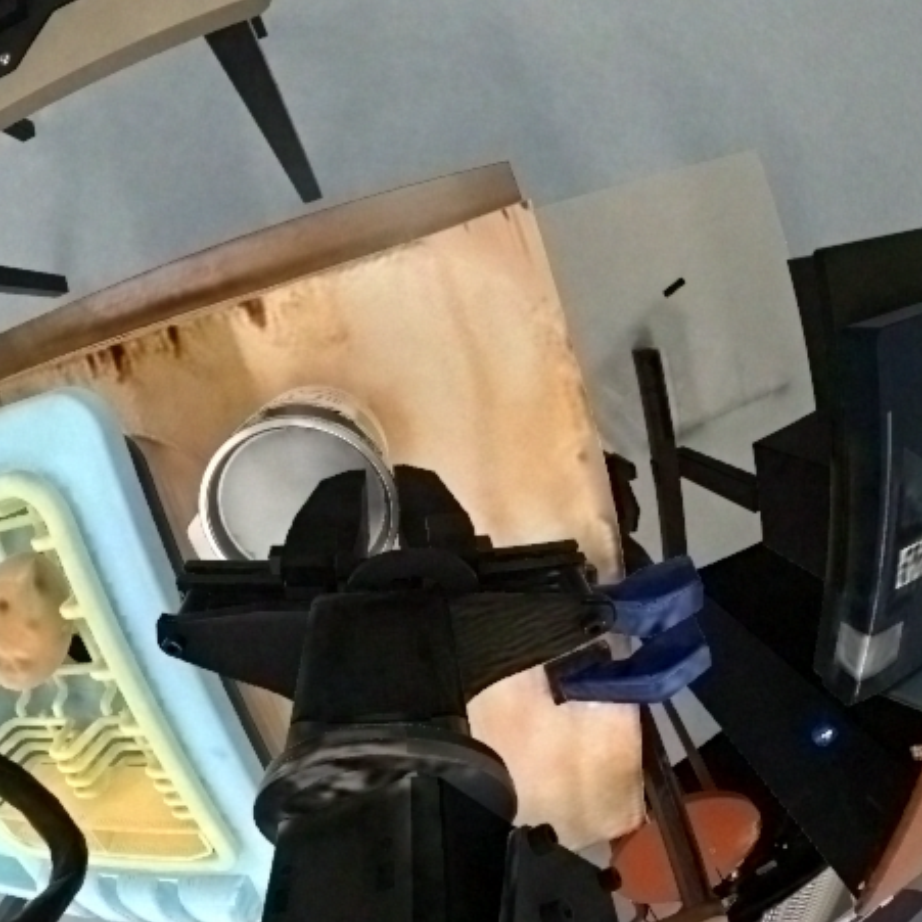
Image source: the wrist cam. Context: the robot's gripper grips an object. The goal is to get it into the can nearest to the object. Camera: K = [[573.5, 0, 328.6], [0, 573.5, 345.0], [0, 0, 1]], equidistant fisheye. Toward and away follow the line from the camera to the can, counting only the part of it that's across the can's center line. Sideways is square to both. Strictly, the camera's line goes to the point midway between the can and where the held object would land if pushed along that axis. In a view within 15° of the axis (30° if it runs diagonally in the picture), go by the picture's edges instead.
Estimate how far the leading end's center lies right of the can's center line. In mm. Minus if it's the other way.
1.8

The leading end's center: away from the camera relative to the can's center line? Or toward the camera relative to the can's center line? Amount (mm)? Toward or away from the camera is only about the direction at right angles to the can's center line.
0.9 mm away
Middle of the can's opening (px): (301, 488)
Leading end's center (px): (300, 504)
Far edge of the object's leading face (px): (269, 570)
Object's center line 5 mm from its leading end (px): (298, 510)
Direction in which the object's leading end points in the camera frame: [0.08, -0.12, 0.99]
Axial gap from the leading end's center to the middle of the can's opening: 12.0 mm
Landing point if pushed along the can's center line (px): (305, 493)
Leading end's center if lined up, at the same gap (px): (296, 499)
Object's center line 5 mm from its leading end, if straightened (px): (298, 508)
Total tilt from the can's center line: 5°
